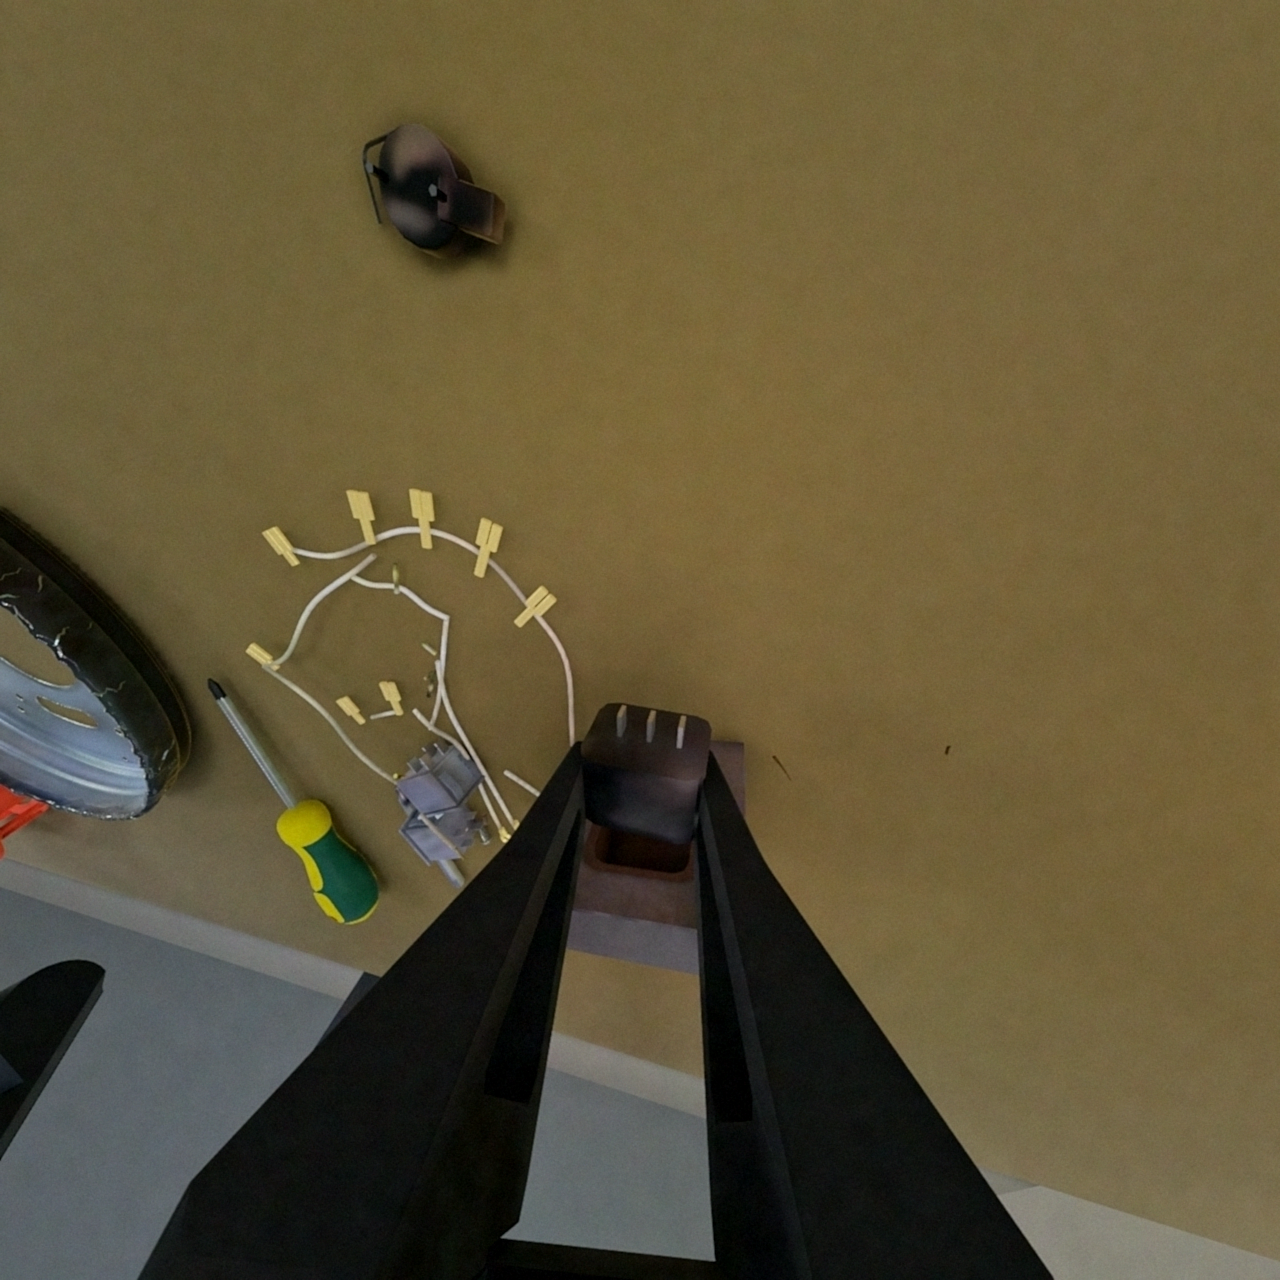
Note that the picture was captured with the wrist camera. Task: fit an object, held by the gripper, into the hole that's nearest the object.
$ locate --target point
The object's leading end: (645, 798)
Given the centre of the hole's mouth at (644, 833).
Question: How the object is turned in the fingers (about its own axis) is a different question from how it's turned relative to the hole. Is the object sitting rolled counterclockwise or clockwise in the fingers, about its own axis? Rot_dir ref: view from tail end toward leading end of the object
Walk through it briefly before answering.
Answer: Across its leading end, its midline runs from (593, 787) to (700, 810)
Square in the fingers, that would run from (591, 795) to (700, 802)
So it's rolled about 11° clockwise
Answer: clockwise
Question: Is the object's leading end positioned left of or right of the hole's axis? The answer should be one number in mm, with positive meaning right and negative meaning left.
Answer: 1.4
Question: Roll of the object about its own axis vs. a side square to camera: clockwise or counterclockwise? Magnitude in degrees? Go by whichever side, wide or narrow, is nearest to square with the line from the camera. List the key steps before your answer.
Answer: Across its leading end, its midline runs from (593, 787) to (700, 810)
Square to the camera, that would run from (591, 795) to (700, 801)
So it's rolled about 11° clockwise
Answer: clockwise, 11°
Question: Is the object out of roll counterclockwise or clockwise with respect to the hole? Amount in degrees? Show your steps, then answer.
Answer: Across its leading end, its midline runs from (593, 787) to (700, 810)
Matched to the hole, that would run from (593, 789) to (700, 808)
So it's rolled about 3° clockwise
Answer: clockwise, 3°
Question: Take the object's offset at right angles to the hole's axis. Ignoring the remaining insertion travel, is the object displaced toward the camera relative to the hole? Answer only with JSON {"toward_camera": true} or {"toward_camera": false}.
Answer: {"toward_camera": true}
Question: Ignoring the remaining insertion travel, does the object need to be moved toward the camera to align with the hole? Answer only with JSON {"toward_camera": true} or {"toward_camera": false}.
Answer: {"toward_camera": false}
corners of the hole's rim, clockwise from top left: (609, 799), (694, 809), (687, 875), (590, 861)
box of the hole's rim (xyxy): [590, 799, 694, 875]
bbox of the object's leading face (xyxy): [579, 758, 705, 848]
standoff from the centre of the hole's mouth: 36.1 mm
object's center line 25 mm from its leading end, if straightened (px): (638, 724)
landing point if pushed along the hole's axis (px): (654, 879)
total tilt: 6°
